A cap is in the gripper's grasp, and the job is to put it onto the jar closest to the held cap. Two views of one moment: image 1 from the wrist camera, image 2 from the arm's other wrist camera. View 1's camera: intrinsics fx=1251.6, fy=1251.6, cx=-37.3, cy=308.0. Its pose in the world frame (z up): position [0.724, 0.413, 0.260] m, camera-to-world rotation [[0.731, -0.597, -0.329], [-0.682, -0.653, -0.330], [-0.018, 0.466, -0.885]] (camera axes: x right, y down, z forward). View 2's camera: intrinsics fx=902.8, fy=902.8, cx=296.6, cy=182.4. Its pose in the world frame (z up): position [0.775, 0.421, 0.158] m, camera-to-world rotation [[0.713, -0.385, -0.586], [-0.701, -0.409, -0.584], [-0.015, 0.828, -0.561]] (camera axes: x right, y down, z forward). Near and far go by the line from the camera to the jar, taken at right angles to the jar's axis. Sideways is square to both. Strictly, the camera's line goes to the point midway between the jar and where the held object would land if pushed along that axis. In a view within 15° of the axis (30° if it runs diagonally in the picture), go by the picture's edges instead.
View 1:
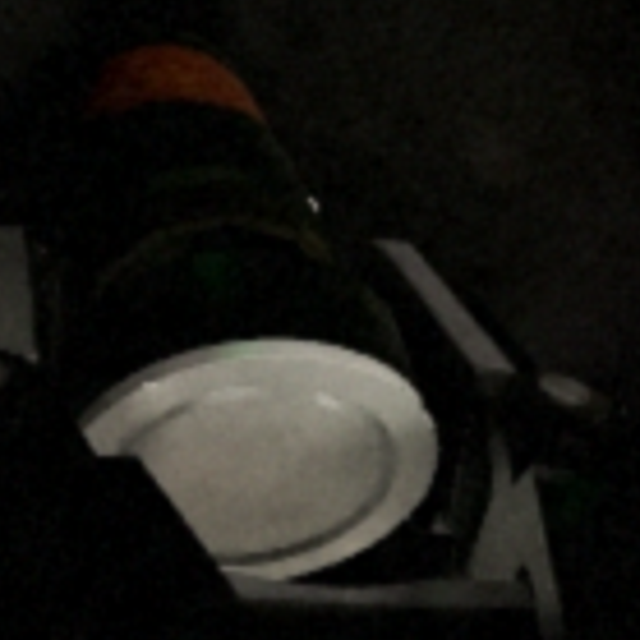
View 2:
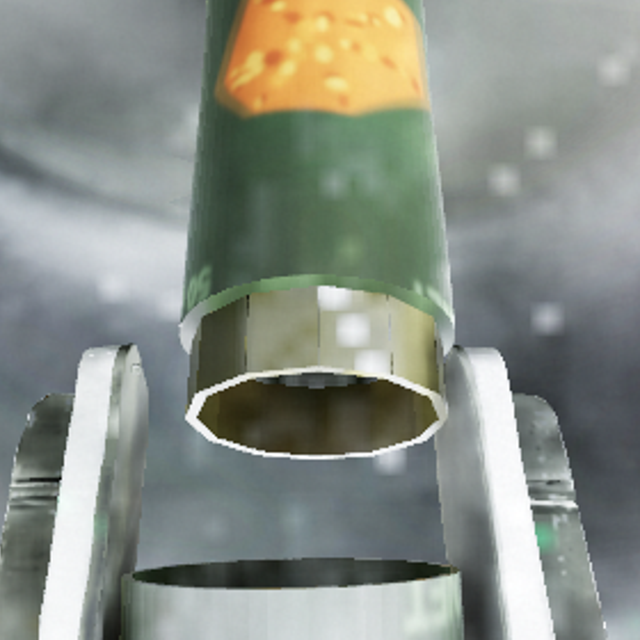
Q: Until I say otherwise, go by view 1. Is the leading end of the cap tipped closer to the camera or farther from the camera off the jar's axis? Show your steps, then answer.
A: Leading end at (222, 381)
10 mm back along its center line: (237, 448)
If it were straight, that would be at (238, 429)
The difference has a component of 20.0 px farther from the camera
At about 7.66 px/mm, that's 20.0 / 7.66 = 2.6 mm
Its tail end leans asin(2.6 / 10) = 15° that way, so its leading end points closer to the camera
Answer: closer
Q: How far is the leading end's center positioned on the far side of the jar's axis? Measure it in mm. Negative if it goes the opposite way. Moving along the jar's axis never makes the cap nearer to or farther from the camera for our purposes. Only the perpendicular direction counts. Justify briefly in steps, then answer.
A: View 1: leading end at (222, 381), jar at (215, 340)
View 2: leading end at (291, 571), jar at (317, 419)
Let g be the gap along the axis, d the offset away from view 1's camera, and s the offset to the right in view 1
s ≈ -0.6 mm
In view 1 it looks 4.7 mm out along the axis: 0.51 g + 0.86 d = 4.7
In view 2 it looks 17.5 mm out along the axis: 0.94 g + 0.31 d - 0.12 s = 17.5
Solving: g = 20.8 mm, d = -6.9 mm
Answer: -6.9
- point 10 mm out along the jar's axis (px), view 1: (228, 380)
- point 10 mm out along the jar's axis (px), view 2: (317, 493)
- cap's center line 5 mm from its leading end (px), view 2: (292, 617)
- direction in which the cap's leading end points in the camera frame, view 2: [-0.02, -0.95, 0.32]
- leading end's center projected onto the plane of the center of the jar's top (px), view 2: (294, 403)
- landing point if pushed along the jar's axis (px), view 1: (196, 298)
